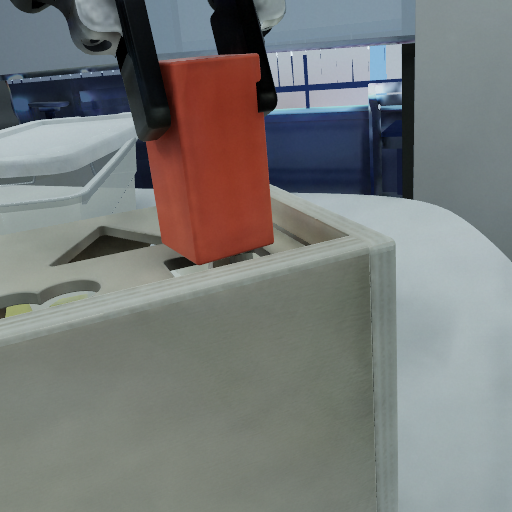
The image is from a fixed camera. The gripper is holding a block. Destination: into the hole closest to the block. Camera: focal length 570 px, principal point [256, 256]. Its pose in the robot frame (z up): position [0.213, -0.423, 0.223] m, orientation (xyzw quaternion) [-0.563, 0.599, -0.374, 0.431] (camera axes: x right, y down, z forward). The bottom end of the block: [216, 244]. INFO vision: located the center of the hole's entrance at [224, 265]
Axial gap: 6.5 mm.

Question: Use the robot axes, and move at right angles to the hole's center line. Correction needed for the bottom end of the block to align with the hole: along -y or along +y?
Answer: -y

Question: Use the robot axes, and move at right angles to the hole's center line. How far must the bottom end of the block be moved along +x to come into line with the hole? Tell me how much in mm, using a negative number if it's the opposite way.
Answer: -3.6

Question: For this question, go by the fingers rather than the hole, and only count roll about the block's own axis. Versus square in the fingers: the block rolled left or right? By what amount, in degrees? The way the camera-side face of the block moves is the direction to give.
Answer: Right, 7 degrees

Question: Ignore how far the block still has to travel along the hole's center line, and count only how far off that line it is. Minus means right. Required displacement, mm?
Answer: -1.7 mm

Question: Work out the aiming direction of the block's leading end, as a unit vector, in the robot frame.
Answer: [0.01, 0.01, -1.00]

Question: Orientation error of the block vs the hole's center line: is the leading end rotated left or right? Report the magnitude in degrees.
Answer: Left, 1 degree

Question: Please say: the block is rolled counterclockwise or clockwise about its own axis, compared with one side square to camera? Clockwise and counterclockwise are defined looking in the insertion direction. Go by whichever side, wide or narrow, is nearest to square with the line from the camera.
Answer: Counterclockwise

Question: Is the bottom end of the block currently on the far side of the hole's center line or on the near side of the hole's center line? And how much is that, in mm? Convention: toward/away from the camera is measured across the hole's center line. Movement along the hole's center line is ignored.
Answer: Far side, 3.8 mm

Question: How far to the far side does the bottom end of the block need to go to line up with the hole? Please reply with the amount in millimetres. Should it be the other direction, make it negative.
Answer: -3.8

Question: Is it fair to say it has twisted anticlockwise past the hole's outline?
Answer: Yes

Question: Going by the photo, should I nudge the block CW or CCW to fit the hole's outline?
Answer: Nudge it 9° CW.
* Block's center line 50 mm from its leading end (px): [199, 92]
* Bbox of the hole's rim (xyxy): [162, 240, 293, 295]
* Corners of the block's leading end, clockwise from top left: [161, 244], [232, 225], [275, 244], [198, 267]
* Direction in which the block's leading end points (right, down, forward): [0.08, 0.93, 0.36]
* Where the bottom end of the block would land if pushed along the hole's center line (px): [219, 261]
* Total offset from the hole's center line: 4.2 mm
